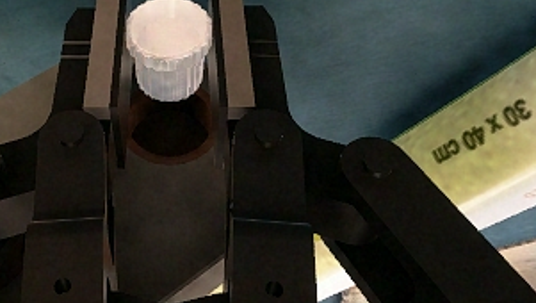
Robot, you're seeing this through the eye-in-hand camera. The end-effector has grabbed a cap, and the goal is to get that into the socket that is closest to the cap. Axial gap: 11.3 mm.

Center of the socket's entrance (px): (169, 120)
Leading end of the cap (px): (169, 76)
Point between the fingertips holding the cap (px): (169, 32)
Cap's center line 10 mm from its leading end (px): (168, 49)
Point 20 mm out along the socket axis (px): (168, 69)
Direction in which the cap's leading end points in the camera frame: [0.05, 0.61, 0.79]
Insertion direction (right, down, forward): [0.05, 0.61, 0.79]
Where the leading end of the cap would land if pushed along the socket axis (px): (169, 104)
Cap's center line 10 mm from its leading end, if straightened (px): (169, 49)

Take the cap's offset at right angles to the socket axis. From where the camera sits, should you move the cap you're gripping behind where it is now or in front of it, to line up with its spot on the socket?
In front

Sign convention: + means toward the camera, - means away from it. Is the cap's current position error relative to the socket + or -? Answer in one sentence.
The error is -.

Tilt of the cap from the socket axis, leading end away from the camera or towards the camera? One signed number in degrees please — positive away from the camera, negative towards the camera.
0.0
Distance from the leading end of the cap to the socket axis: 4.9 mm
